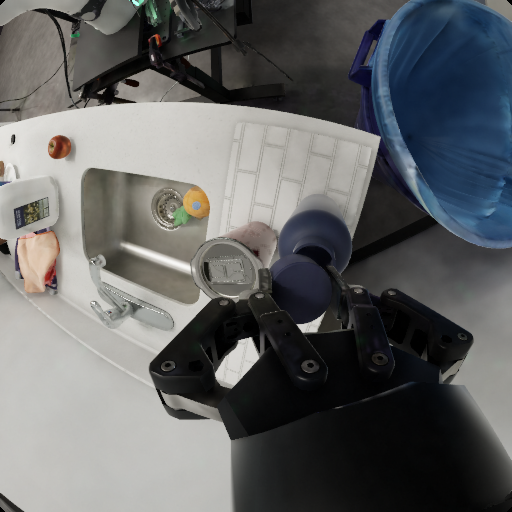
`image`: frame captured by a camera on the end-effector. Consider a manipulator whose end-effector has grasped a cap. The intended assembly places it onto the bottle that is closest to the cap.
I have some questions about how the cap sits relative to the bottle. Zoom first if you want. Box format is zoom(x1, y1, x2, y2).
zoom(220, 210, 360, 350)
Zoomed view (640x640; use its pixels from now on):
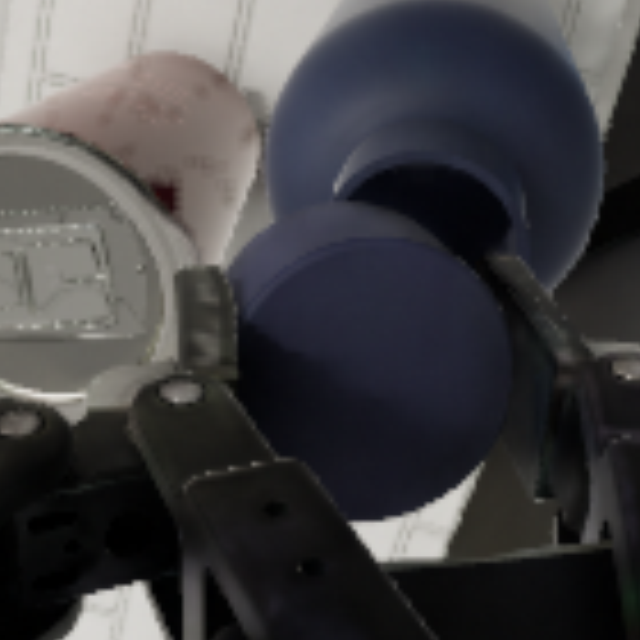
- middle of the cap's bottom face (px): (339, 330)
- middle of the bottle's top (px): (423, 253)
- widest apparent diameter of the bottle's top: 213 px
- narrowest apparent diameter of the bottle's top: 197 px
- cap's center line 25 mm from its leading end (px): (369, 382)
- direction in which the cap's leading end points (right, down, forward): [-0.02, -0.19, 0.98]
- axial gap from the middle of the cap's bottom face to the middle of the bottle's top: 17.1 mm
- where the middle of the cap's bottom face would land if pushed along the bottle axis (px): (351, 288)
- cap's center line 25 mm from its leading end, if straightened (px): (318, 406)

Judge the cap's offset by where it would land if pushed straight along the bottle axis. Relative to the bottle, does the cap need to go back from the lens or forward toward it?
Forward toward the lens, 9.1 mm.

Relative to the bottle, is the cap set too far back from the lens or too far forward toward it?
Too far back from the lens, 9.1 mm.

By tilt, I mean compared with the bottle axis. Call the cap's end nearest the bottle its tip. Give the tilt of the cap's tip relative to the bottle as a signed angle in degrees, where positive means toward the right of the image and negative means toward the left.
-15°

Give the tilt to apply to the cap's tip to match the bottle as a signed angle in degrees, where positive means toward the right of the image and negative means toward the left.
+15°

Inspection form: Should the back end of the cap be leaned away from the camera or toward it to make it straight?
The back end should be leaned 11° away from the camera.

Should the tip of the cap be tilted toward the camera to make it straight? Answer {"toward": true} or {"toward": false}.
{"toward": true}

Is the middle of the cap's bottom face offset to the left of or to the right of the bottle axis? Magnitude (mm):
left, 11.1 mm
